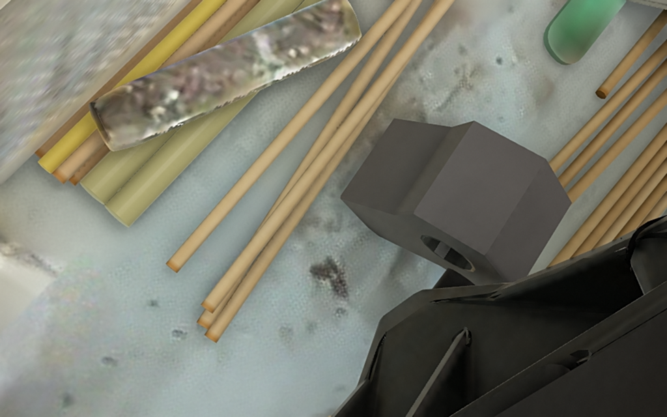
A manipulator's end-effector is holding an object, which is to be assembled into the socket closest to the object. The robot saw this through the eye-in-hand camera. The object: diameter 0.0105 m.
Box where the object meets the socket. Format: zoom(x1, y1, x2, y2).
zoom(390, 150, 590, 350)
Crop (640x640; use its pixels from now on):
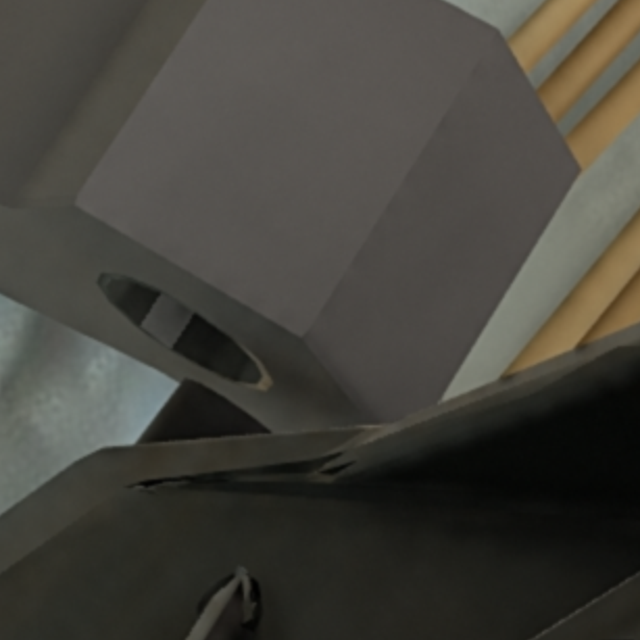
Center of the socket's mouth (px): (183, 331)
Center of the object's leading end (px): (246, 427)
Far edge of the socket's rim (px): (173, 350)
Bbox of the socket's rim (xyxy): [106, 279, 262, 383]
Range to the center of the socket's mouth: 17.6 cm
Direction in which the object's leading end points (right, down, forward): [0.62, -0.78, 0.12]
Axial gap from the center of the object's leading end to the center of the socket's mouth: 4.1 mm
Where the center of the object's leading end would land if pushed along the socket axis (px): (279, 376)
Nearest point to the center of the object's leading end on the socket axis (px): (151, 381)
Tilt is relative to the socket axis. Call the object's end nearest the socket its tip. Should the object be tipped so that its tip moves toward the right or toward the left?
Its tip should move toward the left.
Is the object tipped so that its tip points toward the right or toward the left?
Its tip points toward the right.
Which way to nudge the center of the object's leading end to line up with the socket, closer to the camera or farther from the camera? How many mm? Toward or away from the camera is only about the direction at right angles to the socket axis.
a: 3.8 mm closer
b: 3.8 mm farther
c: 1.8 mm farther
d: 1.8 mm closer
b
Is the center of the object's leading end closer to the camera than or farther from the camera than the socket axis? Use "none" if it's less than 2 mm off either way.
Closer
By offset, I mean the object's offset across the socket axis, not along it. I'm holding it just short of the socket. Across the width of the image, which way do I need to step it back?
To the left.
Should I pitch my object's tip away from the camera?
Yes.
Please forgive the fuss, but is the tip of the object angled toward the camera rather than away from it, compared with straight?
Yes
